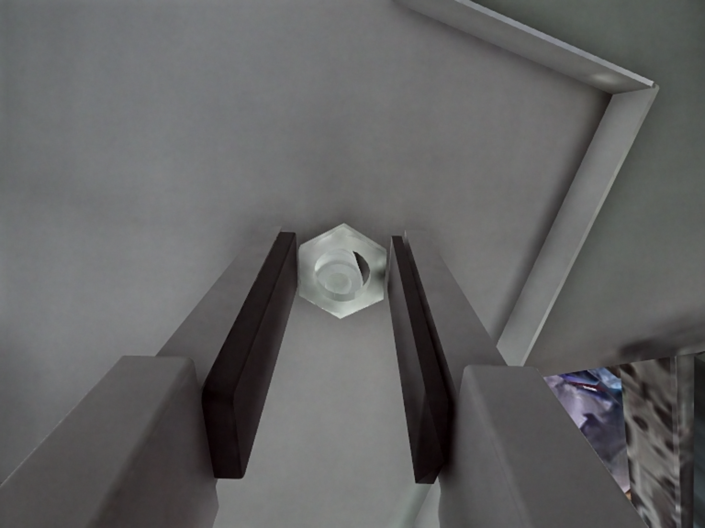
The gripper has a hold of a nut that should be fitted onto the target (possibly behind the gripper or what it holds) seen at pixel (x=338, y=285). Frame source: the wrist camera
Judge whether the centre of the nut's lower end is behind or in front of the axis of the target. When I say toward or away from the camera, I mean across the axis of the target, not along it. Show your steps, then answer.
Leading end at (342, 269), target at (338, 285)
Gap along the axis ≈ 3.1 mm
Pushed straight on, it lands at (341, 264)
Its miss has a component of 19.9 px toward the viewer
Scale that way ≈ 4.41 px/mm
Offset = 19.9 / 4.41 = 4.5 mm
So: in front

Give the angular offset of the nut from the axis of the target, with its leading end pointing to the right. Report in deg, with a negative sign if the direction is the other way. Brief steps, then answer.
Leading end at (342, 269)
10 mm back along its center line: (340, 289)
If it were straight, that would be at (346, 285)
The difference has a component of 6.6 px to the left
At about 5.49 px/mm, that's 6.6 / 5.49 = 1.2 mm
Its tail end leans asin(1.2 / 10) = 7° that way, so its leading end points to the right
So: 7
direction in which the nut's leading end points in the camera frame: [0.02, -0.35, 0.93]
